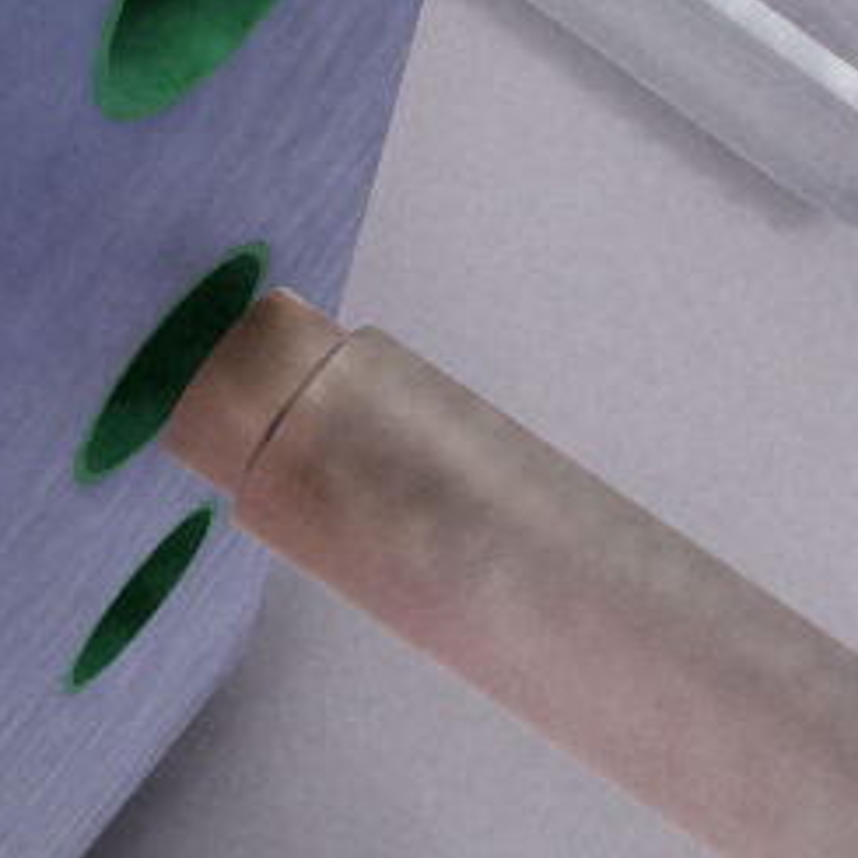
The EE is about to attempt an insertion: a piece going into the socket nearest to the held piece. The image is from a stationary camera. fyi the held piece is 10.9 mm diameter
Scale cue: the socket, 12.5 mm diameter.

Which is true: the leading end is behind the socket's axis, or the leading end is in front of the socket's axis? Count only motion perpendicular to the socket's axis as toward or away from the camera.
In front
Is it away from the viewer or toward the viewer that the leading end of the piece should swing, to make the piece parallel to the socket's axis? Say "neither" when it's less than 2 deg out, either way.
neither
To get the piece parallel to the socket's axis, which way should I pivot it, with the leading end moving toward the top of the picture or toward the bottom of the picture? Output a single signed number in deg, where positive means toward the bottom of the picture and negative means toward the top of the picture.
-1
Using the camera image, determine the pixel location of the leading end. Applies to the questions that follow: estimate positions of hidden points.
(224, 369)
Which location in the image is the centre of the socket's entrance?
(175, 362)
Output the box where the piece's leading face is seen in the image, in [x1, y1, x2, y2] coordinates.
[160, 287, 286, 452]
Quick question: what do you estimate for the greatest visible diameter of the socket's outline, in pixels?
273 px
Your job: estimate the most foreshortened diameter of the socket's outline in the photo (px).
66 px
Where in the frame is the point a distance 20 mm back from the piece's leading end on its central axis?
(582, 613)
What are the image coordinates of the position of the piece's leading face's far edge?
(240, 380)
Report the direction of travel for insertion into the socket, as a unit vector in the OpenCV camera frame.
[-0.83, -0.55, 0.08]
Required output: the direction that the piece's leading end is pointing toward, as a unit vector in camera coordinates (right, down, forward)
[-0.83, -0.55, 0.06]
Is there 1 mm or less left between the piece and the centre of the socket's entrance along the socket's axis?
No
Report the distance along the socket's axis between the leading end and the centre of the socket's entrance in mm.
3 mm
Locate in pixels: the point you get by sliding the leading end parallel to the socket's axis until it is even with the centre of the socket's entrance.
(177, 336)
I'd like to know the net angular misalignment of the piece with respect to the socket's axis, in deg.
1 deg
